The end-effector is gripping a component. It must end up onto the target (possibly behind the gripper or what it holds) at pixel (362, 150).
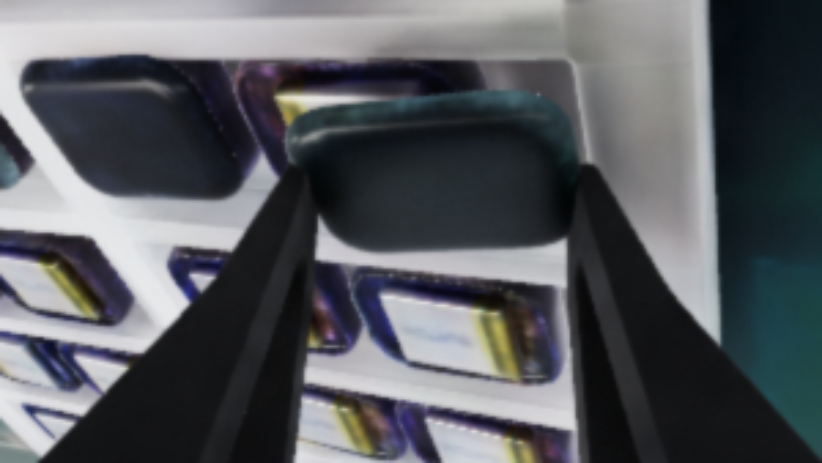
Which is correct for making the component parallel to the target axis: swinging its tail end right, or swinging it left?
Left
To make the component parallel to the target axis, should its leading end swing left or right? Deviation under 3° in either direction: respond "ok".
Right
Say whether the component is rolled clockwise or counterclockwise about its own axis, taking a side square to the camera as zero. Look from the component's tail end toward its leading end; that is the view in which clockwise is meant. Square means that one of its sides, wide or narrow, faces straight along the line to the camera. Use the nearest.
Counterclockwise
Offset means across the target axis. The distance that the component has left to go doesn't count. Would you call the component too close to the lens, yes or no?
Yes
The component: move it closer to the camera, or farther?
Farther
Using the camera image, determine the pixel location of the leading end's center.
[437, 176]
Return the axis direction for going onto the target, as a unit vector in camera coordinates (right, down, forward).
[0.34, -0.71, 0.62]
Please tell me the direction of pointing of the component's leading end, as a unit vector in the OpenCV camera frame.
[0.13, -0.79, 0.60]
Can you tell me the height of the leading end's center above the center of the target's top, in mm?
8.6
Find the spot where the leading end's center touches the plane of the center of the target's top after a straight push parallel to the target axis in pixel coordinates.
[451, 141]
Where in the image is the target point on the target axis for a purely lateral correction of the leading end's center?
[345, 184]
